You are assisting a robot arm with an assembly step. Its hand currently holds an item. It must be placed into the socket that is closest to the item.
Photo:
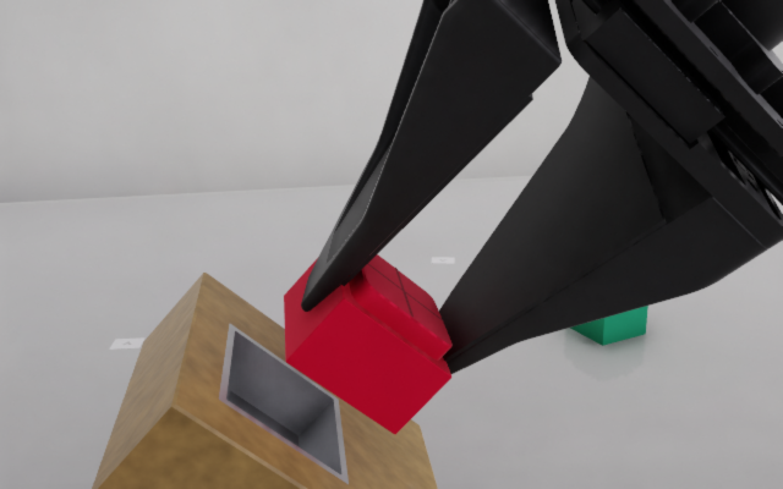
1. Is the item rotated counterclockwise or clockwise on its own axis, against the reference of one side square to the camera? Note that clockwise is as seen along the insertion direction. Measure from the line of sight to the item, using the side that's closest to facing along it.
counterclockwise
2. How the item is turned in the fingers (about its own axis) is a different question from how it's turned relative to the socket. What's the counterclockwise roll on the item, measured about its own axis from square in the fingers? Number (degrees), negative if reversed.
1
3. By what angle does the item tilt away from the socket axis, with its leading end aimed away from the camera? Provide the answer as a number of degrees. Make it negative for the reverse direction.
1
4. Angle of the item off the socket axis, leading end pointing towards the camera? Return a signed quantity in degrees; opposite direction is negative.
-1
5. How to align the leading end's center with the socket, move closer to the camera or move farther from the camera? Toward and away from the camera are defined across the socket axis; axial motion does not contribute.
closer
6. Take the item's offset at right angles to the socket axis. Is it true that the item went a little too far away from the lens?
Yes
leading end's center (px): (336, 362)
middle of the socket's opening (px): (285, 399)
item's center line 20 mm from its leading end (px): (392, 302)
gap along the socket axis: 15 mm
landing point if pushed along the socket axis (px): (295, 405)
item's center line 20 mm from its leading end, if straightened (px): (392, 302)
